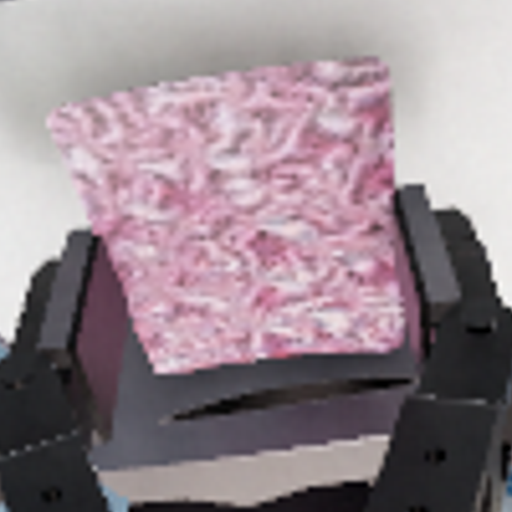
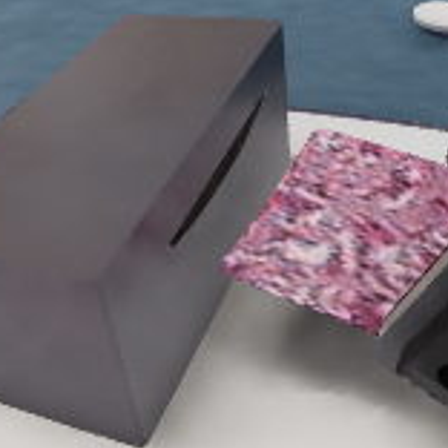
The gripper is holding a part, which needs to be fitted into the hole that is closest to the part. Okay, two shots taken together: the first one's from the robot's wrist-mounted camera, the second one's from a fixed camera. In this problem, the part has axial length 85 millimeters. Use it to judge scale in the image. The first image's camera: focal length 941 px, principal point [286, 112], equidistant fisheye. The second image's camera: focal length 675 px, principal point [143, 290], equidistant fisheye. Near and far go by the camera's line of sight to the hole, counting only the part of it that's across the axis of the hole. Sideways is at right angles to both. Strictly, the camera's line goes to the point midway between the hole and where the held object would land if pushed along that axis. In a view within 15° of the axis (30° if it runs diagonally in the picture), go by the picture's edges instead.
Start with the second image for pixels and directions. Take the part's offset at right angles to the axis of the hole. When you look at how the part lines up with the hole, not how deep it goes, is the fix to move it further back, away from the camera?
No
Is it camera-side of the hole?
No.
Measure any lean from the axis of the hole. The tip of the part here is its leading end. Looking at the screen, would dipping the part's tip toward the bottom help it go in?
Yes
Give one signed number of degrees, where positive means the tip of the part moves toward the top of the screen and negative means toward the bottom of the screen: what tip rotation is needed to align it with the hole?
-10
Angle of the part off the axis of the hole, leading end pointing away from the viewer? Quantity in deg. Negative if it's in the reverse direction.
0
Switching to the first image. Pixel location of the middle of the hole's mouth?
[288, 395]
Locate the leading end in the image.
[279, 359]
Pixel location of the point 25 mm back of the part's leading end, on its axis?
[264, 297]
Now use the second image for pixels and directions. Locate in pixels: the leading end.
[271, 192]
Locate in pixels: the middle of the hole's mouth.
[225, 165]
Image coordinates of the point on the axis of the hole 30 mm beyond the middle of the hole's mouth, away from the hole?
[368, 185]
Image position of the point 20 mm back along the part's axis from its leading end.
[362, 223]
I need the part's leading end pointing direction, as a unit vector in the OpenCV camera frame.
[-0.86, -0.34, 0.37]
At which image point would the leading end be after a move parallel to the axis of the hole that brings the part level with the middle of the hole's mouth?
[227, 186]
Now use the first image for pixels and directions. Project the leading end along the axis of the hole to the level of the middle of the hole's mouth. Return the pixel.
[287, 375]
